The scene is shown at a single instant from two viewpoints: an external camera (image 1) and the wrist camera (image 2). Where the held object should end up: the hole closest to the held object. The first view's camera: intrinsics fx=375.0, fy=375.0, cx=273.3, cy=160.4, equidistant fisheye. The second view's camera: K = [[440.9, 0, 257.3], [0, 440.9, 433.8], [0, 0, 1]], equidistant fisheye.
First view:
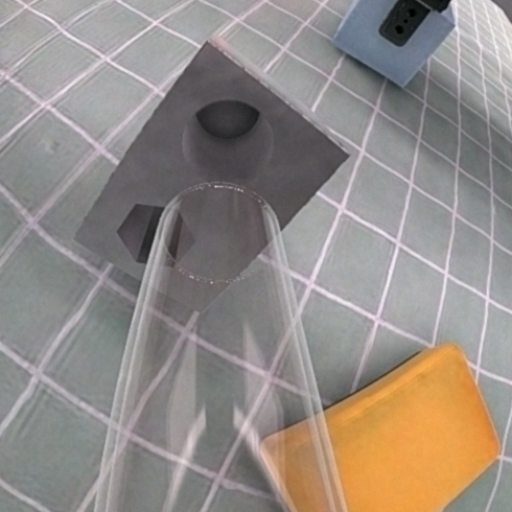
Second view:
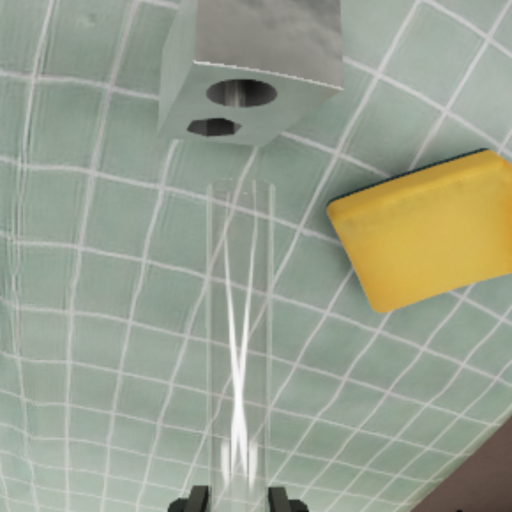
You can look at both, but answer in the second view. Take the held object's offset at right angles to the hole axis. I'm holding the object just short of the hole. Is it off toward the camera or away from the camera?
It's off away from the camera.

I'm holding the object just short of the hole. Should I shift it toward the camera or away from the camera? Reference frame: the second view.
I should shift it toward the camera.

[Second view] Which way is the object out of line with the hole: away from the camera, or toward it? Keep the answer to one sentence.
It is out of line away from the camera.
